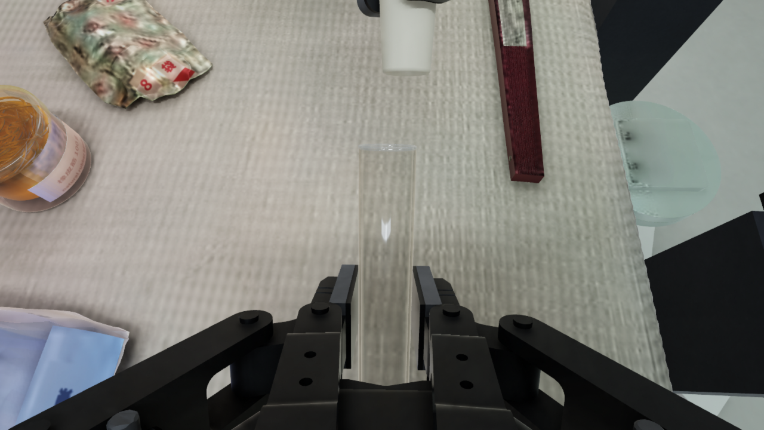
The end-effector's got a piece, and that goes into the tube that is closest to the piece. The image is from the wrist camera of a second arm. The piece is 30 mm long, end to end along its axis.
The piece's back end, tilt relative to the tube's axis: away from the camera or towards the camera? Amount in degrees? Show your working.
If it were straight, the piece would be seen about 96° from end-on
It's seen about 96° from end-on
Its back end leans 96 - 96 = 0°
Final answer: 0°
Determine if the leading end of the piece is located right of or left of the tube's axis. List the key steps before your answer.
Leading end at (406, 74), tube at (387, 145)
Gap along the axis ≈ 23.8 mm
Pushed straight in, it lands at (404, 144)
Its miss has a component of 16.8 px right
Scale that way ≈ 2.87 px/mm
Offset = 16.8 / 2.87 = 5.9 mm
Final answer: Right
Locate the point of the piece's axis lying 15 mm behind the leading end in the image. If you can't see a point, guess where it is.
(407, 26)
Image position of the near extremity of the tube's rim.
(387, 147)
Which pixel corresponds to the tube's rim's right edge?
(413, 145)
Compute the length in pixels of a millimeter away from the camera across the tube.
0.2
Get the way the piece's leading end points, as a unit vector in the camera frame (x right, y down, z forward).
[-0.01, 0.97, 0.23]
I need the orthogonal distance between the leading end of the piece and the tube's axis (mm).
7.3
